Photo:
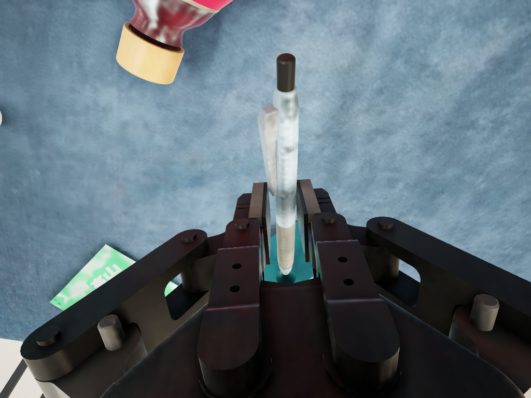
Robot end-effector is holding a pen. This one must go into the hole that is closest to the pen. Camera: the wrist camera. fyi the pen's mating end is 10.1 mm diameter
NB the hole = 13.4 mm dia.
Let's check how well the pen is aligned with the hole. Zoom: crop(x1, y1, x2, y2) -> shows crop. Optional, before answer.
crop(230, 200, 330, 300)
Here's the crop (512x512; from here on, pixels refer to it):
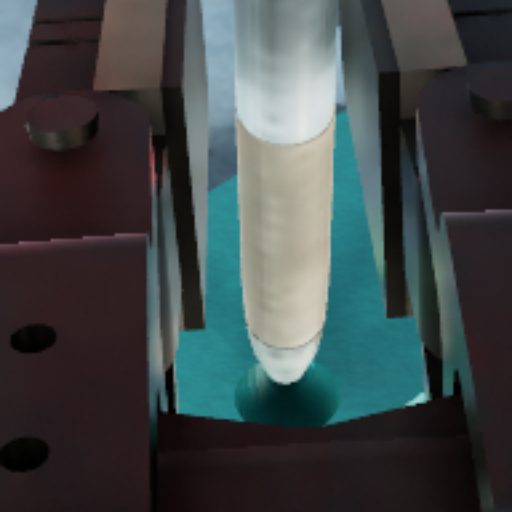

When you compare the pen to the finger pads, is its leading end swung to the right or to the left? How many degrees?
left, 2°

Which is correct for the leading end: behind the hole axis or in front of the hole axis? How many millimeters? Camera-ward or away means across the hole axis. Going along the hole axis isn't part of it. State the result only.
behind, 2.8 mm

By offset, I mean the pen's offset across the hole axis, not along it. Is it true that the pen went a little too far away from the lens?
Yes

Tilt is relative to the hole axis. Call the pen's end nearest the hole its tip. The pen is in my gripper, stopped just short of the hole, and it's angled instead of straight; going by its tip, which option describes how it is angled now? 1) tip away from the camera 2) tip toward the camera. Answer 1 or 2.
1

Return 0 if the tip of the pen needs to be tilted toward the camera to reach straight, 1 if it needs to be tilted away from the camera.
0

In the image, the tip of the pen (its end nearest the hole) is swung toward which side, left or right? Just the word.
left

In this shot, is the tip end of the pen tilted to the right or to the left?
It's tilted to the left.
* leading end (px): (285, 368)
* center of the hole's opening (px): (287, 395)
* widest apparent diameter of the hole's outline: 108 px
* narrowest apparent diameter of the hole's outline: 78 px
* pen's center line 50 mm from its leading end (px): (285, 134)
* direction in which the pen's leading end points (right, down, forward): [0.04, 0.65, 0.76]
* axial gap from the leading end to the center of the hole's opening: 1.8 mm
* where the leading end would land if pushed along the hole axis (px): (285, 378)
